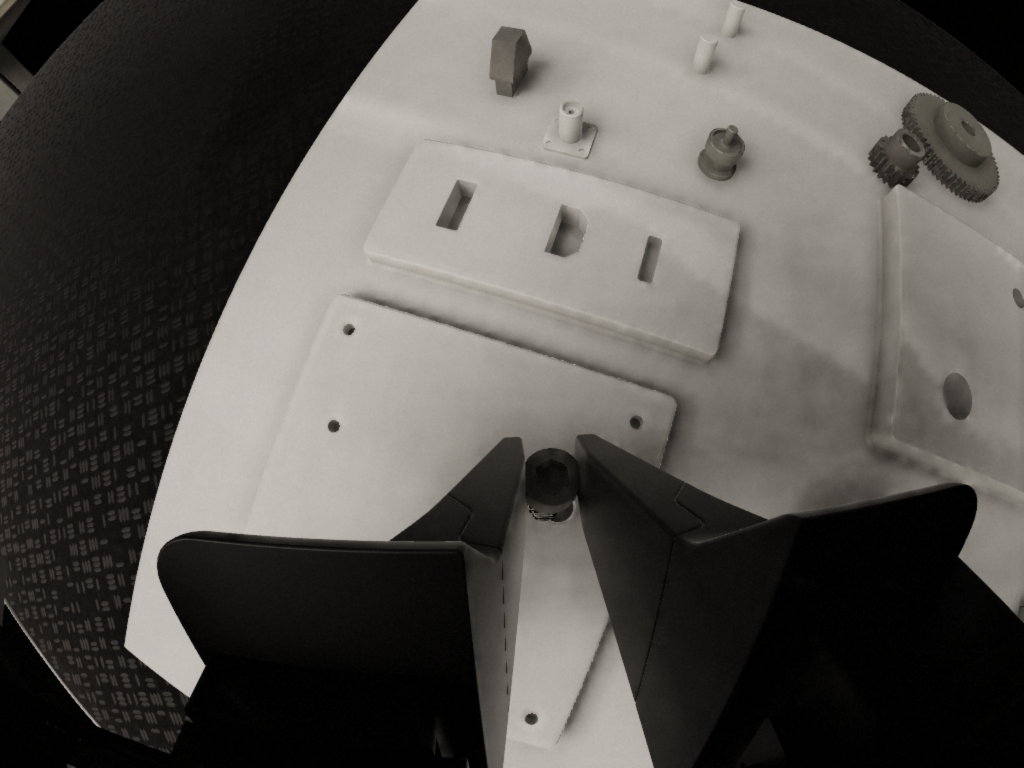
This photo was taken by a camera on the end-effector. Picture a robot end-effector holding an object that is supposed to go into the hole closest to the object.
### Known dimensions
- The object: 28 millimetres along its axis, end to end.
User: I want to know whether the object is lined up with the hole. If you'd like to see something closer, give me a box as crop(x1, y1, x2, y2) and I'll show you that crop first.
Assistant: crop(500, 450, 610, 560)
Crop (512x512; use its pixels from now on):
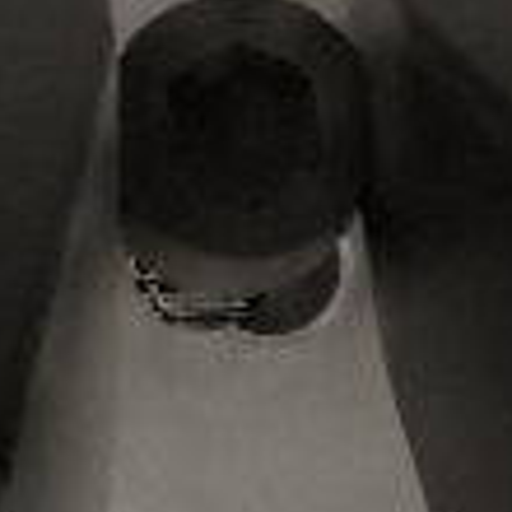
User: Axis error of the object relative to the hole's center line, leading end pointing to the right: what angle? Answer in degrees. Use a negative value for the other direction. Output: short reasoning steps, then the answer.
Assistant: Leading end at (199, 260)
20 mm back along its center line: (228, 169)
If it were straight, that would be at (200, 268)
The difference has a component of 27.9 px to the right
At about 20.91 px/mm, that's 27.9 / 20.91 = 1.3 mm
Its rear end leans asin(1.3 / 20) = 4° that way, so its leading end points to the left
=> -4
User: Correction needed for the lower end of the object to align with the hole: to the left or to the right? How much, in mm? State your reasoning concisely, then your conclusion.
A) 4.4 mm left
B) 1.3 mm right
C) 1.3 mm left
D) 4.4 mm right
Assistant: Leading end at (199, 260), hole at (275, 268)
Gap along the axis ≈ 4.9 mm
Pushed straight in, it lands at (199, 259)
Its miss has a component of 76.0 px to the left
Scale that way ≈ 17.14 px/mm
Offset = 76.0 / 17.14 = 4.4 mm
=> D
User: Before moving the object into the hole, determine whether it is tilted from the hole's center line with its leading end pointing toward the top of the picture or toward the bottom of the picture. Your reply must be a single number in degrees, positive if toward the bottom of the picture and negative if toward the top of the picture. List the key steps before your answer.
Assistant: Leading end at (199, 260)
20 mm back along its center line: (228, 169)
If it were straight, that would be at (200, 268)
The difference has a component of 99.2 px toward the top of the picture
At about 20.74 px/mm, that's 99.2 / 20.74 = 4.8 mm
Its rear end leans asin(4.8 / 20) = 14° that way, so its leading end points toward the bottom of the picture
=> +14
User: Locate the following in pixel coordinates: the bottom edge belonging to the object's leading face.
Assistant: (201, 332)
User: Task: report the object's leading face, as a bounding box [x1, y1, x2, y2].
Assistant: [126, 190, 272, 331]
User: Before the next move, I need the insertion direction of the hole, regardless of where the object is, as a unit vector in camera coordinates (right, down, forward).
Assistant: [0.06, 0.23, 0.97]
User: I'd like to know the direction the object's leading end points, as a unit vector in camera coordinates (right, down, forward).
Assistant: [-0.01, 0.45, 0.89]
